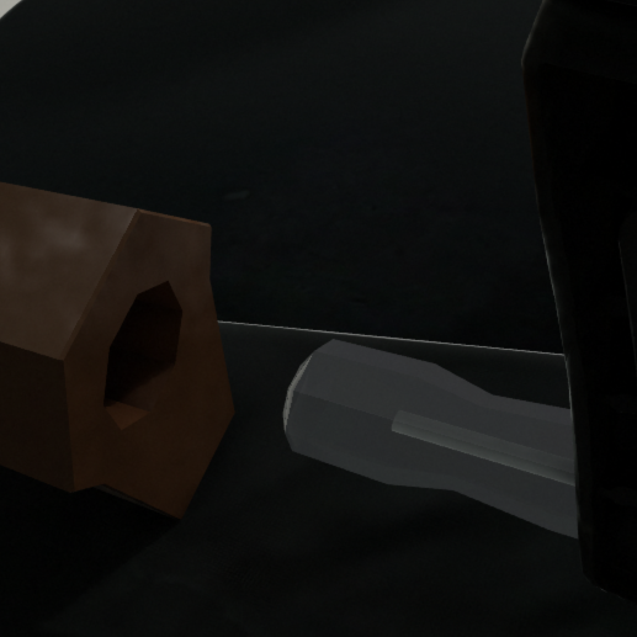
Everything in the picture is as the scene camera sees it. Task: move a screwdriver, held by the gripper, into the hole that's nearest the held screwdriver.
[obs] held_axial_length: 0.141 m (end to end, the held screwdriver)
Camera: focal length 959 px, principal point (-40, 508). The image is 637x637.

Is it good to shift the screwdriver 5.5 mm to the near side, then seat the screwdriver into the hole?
Yes. It's already straight, so go ahead.
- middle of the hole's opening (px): (144, 356)
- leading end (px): (299, 391)
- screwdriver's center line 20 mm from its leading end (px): (441, 433)
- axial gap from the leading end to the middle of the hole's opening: 22.7 mm
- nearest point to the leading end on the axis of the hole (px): (284, 397)
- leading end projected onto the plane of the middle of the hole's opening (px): (161, 352)
